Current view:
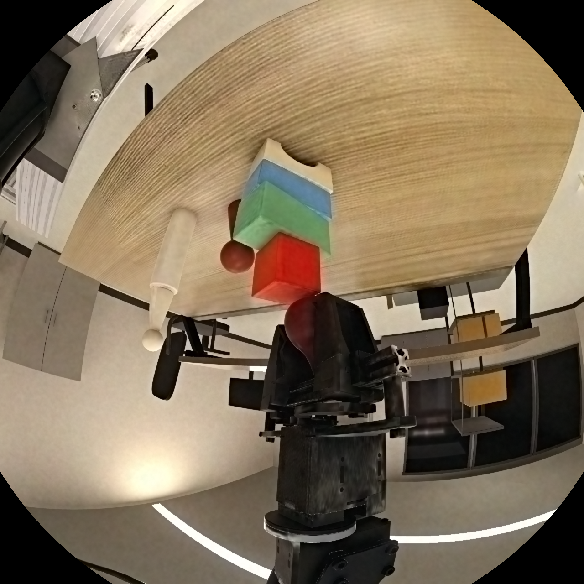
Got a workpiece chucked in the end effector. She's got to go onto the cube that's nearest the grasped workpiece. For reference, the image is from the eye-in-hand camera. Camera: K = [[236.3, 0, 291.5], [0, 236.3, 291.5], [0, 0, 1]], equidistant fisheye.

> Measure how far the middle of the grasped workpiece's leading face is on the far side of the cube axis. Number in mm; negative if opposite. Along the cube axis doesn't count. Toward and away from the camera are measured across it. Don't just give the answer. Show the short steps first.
Leading end at (311, 308), cube at (285, 295)
Gap along the axis ≈ 6.1 mm
Pushed straight on, it lands at (311, 298)
Its miss has a component of 2.4 px farther from the camera
Scale that way ≈ 0.63 px/mm
Offset = 2.4 / 0.63 = 3.8 mm
Answer: 3.8
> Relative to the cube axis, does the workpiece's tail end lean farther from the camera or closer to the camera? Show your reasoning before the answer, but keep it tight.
Leading end at (311, 308)
10 mm back along its center line: (314, 324)
If it were straight, that would be at (311, 325)
The difference has a component of 0.8 px closer to the camera
At about 0.46 px/mm, that's 0.8 / 0.46 = 1.7 mm
Its tail end leans asin(1.7 / 10) = 10° that way, so its leading end points farther from the camera
Answer: closer
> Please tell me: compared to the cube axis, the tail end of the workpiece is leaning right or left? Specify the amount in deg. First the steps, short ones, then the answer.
Leading end at (311, 308)
10 mm back along its center line: (314, 324)
If it were straight, that would be at (311, 325)
The difference has a component of 2.7 px right
At about 1.8 px/mm, that's 2.7 / 1.8 = 1.5 mm
Its tail end leans asin(1.5 / 10) = 9° that way, so its leading end points left
Answer: 9° right
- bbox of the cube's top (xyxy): [250, 279, 322, 307]
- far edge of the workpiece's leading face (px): (310, 319)
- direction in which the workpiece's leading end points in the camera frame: [-0.11, -0.84, 0.53]
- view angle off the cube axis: 69°
